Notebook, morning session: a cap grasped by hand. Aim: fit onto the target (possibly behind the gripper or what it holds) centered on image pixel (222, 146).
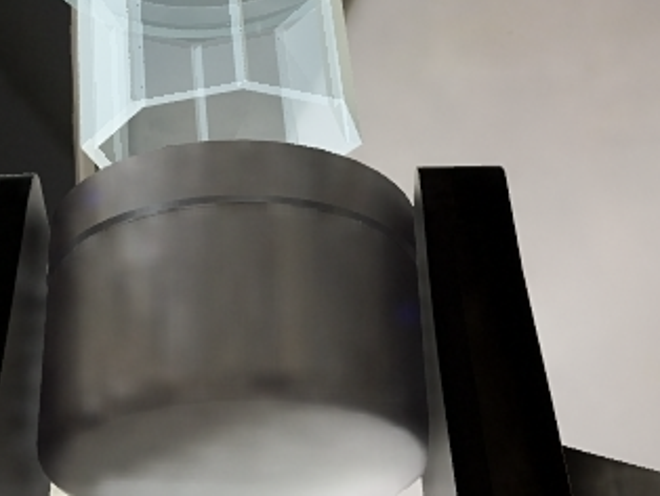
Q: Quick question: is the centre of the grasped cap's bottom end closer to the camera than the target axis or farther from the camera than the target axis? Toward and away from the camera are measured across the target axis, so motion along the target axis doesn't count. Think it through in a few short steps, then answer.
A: Leading end at (233, 234), target at (222, 146)
Gap along the axis ≈ 9.7 mm
Pushed straight on, it lands at (225, 131)
Its miss has a component of 14.4 px closer to the camera
Scale that way ≈ 4.53 px/mm
Offset = 14.4 / 4.53 = 3.2 mm
Answer: closer

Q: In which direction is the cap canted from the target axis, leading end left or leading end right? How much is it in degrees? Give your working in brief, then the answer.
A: Leading end at (233, 234)
20 mm back along its center line: (238, 470)
If it were straight, that would be at (254, 480)
The difference has a component of 14.5 px left
At about 13.03 px/mm, that's 14.5 / 13.03 = 1.1 mm
Its rear end leans asin(1.1 / 20) = 3° that way, so its leading end points right
Answer: right, 3 degrees

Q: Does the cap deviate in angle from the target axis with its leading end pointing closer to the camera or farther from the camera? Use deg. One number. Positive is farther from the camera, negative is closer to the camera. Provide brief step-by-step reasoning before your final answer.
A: If it were straight, the cap would be seen about 70° from end-on
It's seen about 62° from end-on
Its rear end leans 70 - 62 = 8° closer to the camera, so its leading end points farther from the camera
Answer: +8

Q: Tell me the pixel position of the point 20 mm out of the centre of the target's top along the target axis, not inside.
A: (240, 366)

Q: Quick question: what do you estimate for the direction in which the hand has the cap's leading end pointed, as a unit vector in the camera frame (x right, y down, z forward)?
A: [-0.01, -0.78, 0.63]

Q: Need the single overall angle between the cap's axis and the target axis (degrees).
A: 9 degrees

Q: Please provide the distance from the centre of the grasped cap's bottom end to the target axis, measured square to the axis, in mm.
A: 3.2 mm
